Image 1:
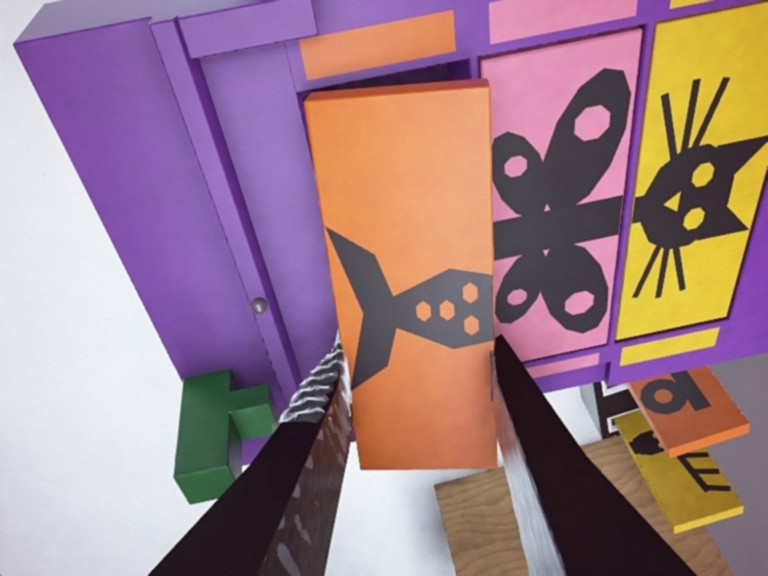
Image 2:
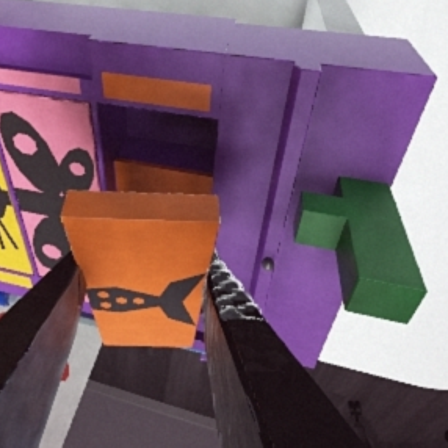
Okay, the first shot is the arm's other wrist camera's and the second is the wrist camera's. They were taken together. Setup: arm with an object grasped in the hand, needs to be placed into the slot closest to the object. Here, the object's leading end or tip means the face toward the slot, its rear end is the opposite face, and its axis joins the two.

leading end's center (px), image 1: (415, 295)
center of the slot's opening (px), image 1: (409, 259)
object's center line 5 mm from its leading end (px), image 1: (414, 306)
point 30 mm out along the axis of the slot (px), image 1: (435, 343)
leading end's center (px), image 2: (147, 277)
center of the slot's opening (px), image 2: (157, 226)
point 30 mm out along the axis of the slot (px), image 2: (128, 310)
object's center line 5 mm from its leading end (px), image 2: (145, 294)
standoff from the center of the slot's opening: 17.1 mm
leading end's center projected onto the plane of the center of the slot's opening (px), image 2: (161, 233)
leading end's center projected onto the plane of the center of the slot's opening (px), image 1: (401, 250)
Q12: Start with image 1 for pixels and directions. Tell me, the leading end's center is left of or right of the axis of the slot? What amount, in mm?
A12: left, 1.1 mm
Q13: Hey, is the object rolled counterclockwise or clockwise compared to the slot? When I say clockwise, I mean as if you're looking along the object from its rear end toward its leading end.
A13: clockwise
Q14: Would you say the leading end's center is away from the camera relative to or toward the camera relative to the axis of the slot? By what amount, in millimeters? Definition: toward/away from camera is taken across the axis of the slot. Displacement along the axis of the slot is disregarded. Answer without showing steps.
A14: toward, 3.2 mm
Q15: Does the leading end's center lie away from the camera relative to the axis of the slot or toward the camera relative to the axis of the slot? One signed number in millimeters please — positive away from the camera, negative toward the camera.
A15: -3.2
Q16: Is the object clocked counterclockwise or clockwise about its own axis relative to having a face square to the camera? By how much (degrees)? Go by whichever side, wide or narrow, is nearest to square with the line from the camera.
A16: counterclockwise, 8°
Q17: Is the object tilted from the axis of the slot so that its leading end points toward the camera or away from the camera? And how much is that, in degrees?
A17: away, 13°
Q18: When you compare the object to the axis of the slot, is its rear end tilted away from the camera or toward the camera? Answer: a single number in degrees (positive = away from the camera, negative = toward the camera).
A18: -13
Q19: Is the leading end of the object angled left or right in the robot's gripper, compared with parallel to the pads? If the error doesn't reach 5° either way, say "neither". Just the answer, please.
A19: neither
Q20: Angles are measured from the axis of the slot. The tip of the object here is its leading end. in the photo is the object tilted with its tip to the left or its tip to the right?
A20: right
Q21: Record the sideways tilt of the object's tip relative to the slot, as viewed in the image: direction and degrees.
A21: Right, 11°
